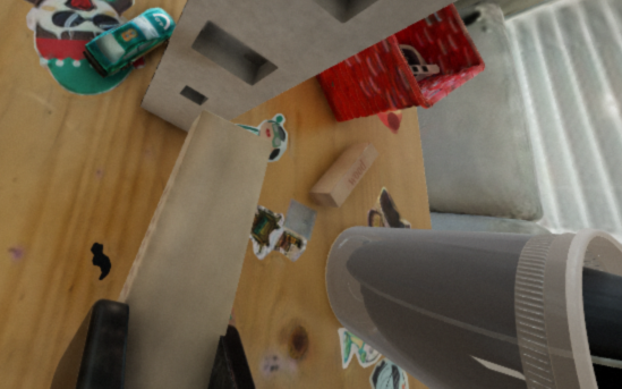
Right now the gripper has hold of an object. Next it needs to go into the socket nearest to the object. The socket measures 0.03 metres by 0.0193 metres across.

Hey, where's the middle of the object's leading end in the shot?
(230, 132)

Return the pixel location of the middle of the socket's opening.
(232, 56)

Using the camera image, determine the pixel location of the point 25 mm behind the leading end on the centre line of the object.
(206, 204)

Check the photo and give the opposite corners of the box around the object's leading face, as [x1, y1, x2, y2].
[191, 108, 273, 152]

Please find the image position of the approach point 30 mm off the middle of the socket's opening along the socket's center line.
(201, 124)

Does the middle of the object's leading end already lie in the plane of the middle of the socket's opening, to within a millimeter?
no

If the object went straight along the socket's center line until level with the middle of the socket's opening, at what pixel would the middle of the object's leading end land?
(256, 70)

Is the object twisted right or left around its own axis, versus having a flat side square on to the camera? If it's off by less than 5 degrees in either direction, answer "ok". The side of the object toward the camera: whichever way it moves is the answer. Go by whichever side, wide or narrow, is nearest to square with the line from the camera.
right

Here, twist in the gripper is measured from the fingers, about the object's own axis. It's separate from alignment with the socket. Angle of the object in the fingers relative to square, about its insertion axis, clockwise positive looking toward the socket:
-11°

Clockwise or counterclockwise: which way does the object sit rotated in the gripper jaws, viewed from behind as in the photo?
Counterclockwise

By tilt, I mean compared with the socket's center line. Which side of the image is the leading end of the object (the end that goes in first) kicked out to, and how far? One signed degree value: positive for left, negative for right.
3°

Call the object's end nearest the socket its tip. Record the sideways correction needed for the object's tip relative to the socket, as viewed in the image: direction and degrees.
Right, 3°

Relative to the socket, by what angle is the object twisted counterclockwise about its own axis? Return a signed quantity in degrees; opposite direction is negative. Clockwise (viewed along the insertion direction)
5

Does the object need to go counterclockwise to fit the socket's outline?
No

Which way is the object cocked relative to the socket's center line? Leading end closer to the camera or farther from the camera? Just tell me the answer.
farther

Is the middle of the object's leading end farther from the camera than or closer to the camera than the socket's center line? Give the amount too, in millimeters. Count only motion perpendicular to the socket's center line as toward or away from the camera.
1.8 mm farther

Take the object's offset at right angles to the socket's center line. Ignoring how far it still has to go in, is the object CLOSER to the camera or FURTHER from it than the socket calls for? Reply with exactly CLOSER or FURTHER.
FURTHER
